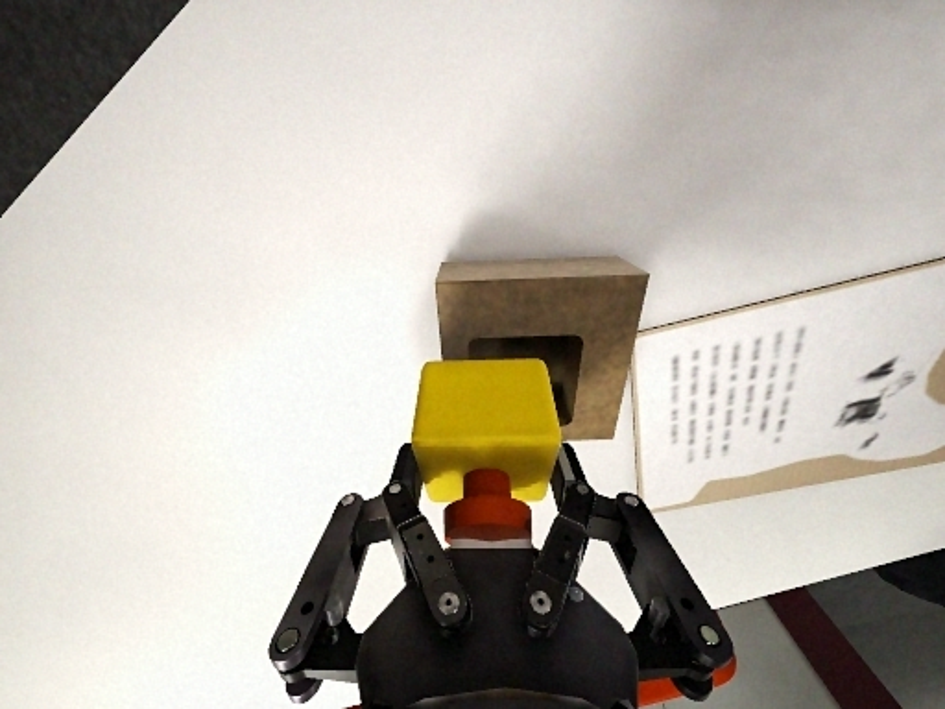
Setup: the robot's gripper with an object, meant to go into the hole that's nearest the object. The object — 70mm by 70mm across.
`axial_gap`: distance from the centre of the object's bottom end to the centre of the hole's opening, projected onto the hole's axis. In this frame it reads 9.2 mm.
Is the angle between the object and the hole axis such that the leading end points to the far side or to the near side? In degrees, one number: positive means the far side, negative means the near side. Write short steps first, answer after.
If it were straight, the object would be seen about 36° from end-on
It's seen about 51° from end-on
Its tail end leans 51 - 36 = 15° to the far side, so its leading end points to the near side
So: -15
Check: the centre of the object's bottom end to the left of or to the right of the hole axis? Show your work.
Leading end at (484, 394), hole at (523, 385)
Gap along the axis ≈ 9.2 mm
Pushed straight in, it lands at (483, 386)
Its miss has a component of 39.5 px left
Scale that way ≈ 1.53 px/mm
Offset = 39.5 / 1.53 = 25.8 mm
So: left
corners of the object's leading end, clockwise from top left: (425, 359), (541, 356), (531, 423), (438, 424)
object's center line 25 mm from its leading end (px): (485, 428)
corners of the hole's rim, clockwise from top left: (466, 338), (584, 334), (571, 425), (471, 428)
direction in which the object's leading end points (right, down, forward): [0.00, -0.70, 0.71]
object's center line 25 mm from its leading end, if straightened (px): (485, 420)
